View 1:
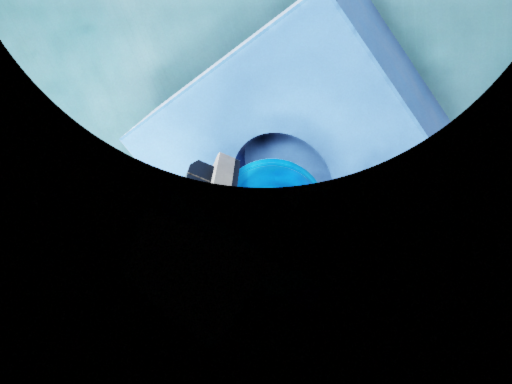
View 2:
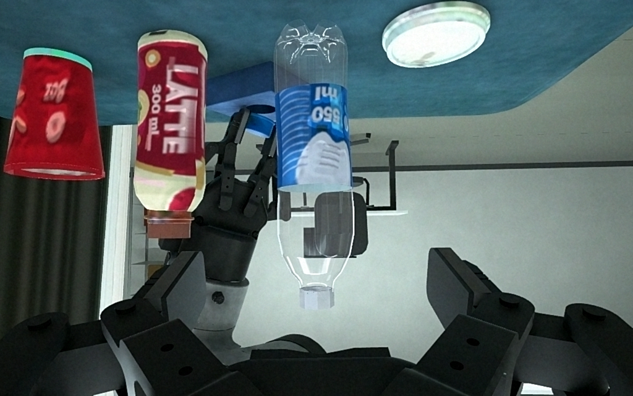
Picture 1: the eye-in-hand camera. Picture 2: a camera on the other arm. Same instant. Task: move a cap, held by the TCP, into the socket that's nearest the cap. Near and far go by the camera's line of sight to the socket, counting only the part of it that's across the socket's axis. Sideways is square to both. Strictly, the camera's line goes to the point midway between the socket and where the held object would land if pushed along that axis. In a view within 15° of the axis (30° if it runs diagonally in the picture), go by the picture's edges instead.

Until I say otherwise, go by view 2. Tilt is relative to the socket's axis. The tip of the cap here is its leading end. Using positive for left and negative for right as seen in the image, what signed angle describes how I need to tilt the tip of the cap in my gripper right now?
17.8°

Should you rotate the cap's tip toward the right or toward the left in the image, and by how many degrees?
Toward the left, 17.8°

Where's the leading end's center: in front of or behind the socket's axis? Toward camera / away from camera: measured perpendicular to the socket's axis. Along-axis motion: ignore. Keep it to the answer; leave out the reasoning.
in front

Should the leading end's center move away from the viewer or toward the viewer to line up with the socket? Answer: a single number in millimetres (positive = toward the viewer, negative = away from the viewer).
-3

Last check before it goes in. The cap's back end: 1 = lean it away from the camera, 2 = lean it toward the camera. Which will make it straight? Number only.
2

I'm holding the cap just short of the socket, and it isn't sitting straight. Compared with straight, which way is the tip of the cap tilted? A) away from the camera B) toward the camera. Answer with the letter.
B
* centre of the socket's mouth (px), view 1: (281, 180)
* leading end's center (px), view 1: (272, 204)
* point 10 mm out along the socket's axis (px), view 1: (272, 195)
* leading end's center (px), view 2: (261, 117)
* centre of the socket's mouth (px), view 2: (261, 109)
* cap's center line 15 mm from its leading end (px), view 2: (256, 130)
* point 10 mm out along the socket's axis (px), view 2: (261, 118)
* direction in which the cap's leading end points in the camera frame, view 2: [0.30, -0.95, 0.06]
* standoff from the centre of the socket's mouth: 10 mm
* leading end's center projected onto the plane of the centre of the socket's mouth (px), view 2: (261, 108)
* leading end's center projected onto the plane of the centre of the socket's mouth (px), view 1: (281, 187)
